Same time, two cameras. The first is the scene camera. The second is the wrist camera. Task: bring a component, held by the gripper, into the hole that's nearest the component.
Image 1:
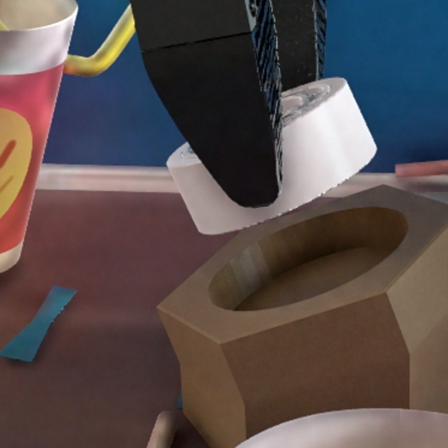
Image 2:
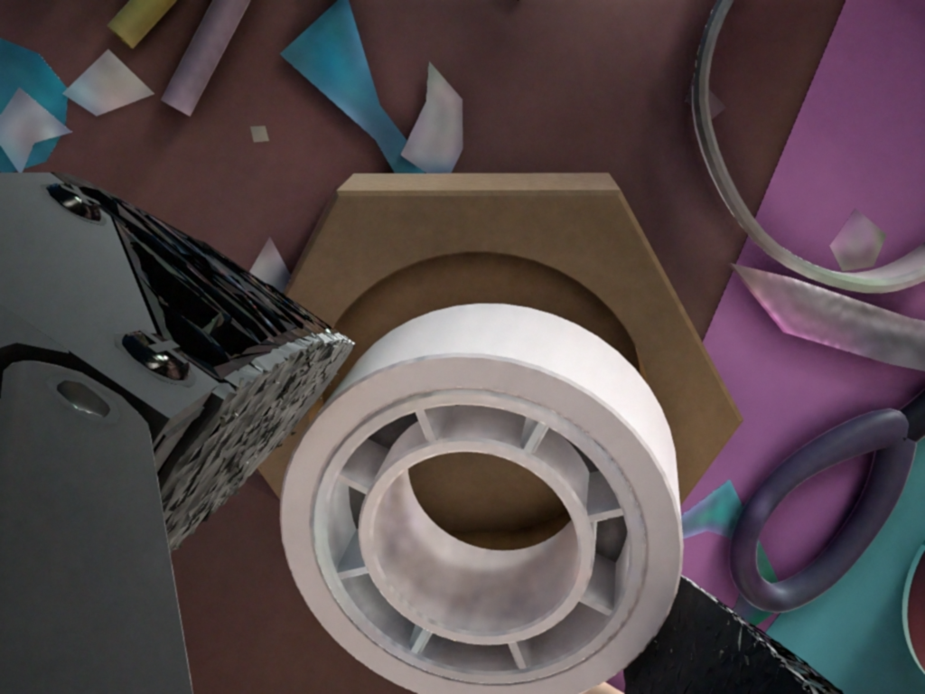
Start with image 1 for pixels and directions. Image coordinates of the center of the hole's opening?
[307, 257]

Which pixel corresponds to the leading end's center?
[287, 188]

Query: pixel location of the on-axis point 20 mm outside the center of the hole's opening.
[281, 191]

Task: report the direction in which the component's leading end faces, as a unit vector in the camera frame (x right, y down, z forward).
[0.42, 0.89, 0.20]

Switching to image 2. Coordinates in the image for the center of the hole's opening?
[478, 418]

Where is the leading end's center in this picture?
[495, 471]

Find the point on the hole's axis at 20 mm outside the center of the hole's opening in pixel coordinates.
[474, 471]

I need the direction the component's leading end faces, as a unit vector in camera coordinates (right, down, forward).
[0.17, -0.34, 0.92]

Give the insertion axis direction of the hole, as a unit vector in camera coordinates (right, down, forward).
[0.04, -0.32, 0.95]

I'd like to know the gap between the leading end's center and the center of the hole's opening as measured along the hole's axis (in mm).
21.0 mm

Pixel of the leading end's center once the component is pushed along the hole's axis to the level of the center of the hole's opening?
[497, 415]

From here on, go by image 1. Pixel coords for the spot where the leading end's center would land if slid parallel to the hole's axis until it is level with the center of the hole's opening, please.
[314, 258]

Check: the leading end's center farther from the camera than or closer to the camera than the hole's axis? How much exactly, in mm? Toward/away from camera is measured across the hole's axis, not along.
closer, 2.8 mm

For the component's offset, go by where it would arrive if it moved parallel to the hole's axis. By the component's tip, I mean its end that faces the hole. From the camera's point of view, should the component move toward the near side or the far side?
Toward the far side.

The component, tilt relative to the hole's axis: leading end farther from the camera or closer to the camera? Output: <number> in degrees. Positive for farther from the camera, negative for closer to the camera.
-6

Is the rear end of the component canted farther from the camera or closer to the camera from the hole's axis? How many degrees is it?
farther, 6°

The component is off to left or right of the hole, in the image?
Right

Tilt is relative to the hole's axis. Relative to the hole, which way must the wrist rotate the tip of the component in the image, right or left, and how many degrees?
Left, 4 degrees
